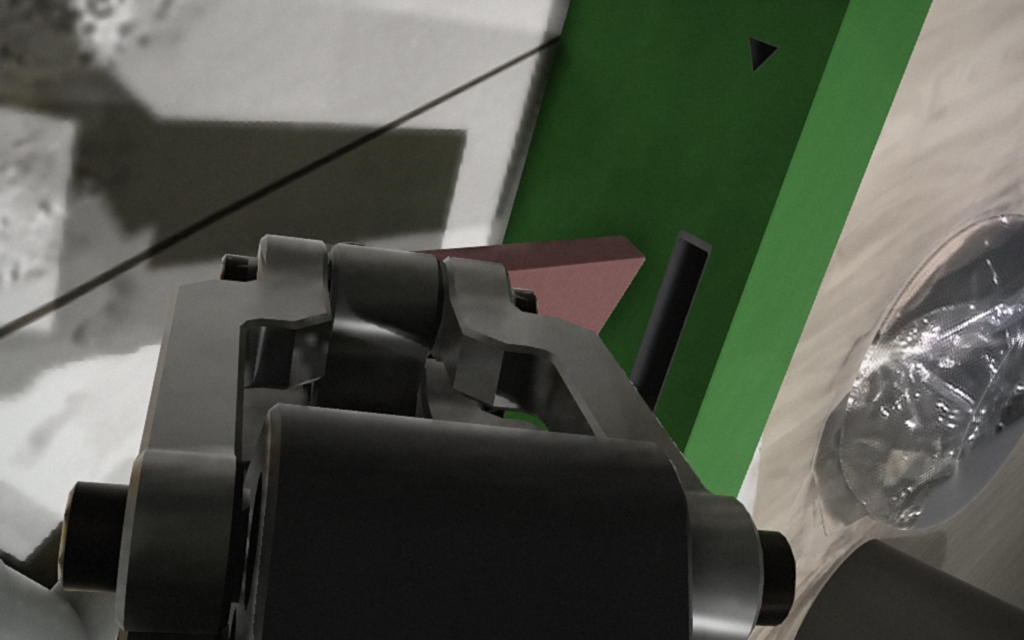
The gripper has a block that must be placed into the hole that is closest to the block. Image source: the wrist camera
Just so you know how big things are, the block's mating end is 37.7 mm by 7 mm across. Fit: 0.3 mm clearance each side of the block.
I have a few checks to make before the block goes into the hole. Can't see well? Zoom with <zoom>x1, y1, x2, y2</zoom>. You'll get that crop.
<zoom>470, 160, 830, 520</zoom>
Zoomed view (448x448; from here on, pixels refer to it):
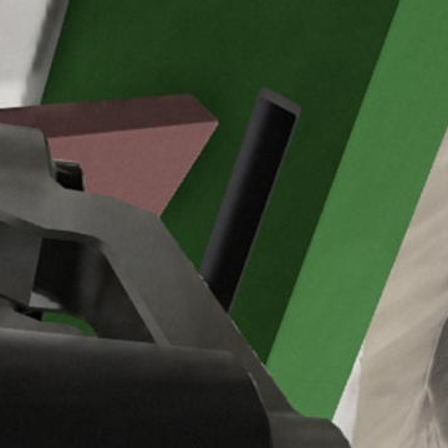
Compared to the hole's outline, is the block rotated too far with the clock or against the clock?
with
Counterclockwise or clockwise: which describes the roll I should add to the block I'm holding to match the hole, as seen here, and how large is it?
Counterclockwise, 15.3°.
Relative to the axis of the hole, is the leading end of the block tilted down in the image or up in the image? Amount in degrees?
0.1 degrees up
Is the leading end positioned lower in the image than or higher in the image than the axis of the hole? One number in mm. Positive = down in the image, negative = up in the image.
-6
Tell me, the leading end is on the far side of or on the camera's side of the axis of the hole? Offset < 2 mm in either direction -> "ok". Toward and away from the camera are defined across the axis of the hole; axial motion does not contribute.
Far side
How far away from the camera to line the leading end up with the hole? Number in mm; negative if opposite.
-5
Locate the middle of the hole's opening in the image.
[241, 211]
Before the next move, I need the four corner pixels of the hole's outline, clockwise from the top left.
[259, 95], [297, 115], [224, 323], [189, 301]
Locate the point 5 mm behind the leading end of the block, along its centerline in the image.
[132, 197]
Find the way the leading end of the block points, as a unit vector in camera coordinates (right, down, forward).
[0.66, -0.12, 0.74]
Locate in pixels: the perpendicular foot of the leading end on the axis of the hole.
[183, 224]
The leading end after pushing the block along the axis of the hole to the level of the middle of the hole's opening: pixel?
[210, 182]
